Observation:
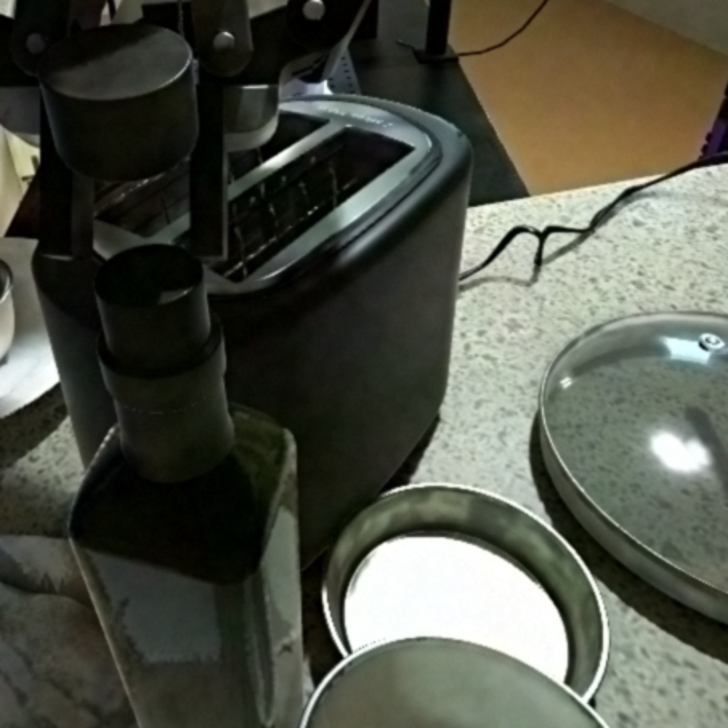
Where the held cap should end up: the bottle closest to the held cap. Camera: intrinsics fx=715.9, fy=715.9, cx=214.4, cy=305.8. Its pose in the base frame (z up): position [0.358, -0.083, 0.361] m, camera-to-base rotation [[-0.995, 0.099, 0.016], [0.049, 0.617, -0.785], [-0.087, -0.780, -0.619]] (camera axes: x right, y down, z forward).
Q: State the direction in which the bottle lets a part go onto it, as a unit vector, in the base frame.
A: [0.00, 0.00, -1.00]
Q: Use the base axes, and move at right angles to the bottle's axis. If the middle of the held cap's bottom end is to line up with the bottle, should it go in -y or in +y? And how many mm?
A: +y, 12.0 mm
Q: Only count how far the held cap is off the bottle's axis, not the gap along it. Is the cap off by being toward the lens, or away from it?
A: Away from the lens, 12.0 mm.
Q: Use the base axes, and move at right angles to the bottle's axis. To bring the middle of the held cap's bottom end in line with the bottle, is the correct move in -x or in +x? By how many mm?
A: -x, 0.6 mm
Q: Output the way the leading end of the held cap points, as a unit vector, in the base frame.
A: [0.03, -0.16, -0.99]
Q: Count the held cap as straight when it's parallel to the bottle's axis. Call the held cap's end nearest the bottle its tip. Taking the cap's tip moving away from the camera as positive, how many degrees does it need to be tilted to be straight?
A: -9.1°
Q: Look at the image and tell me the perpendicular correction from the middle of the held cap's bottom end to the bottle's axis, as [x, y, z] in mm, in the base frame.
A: [-0.6, 12.0, 0.0]
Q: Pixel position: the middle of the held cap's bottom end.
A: (128, 141)
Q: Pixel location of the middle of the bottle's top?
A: (147, 273)
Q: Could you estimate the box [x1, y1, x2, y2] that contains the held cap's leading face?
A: [58, 103, 198, 184]
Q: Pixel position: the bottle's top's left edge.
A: (92, 282)
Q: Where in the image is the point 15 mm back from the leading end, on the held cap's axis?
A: (118, 77)
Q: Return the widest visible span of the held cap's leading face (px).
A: 141 px
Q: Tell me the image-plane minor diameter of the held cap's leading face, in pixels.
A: 80 px
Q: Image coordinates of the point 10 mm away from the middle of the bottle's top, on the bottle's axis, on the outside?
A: (141, 235)
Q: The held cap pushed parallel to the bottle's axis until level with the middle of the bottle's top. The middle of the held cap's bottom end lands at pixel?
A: (146, 243)
